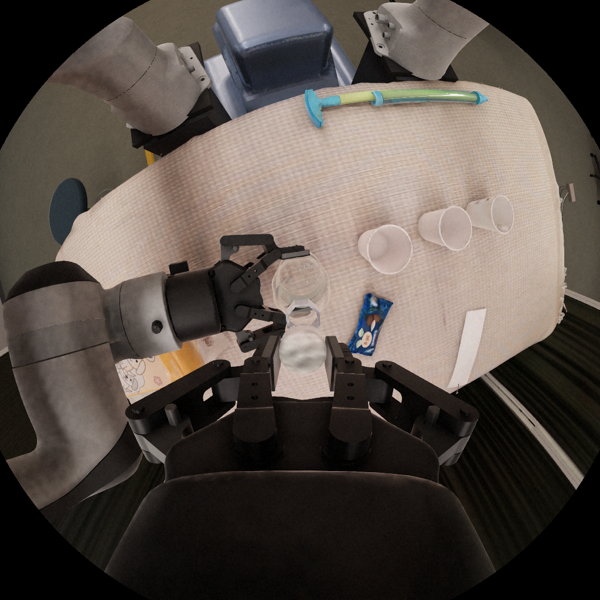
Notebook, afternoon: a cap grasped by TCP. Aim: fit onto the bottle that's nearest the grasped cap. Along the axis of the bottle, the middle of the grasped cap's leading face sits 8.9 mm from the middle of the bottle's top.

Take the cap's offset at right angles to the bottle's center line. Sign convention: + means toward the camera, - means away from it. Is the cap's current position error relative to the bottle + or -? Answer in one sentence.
The error is -.

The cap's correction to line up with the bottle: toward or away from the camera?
Toward

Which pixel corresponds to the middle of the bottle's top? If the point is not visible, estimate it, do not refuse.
(303, 320)

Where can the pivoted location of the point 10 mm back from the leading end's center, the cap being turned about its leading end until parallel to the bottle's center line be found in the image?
(303, 351)

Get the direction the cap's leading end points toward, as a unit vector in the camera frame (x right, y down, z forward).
[0.02, -0.18, 0.98]

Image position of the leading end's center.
(302, 344)

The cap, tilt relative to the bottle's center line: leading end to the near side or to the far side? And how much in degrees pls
7° to the far side

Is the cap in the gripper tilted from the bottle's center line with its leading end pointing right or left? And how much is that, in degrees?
1° right

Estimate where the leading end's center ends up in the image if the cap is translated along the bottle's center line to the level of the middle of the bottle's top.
(302, 338)

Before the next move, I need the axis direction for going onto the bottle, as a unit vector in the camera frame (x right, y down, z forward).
[-0.01, -0.30, 0.95]

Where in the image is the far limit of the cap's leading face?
(303, 364)

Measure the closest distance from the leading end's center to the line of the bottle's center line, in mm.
15.1
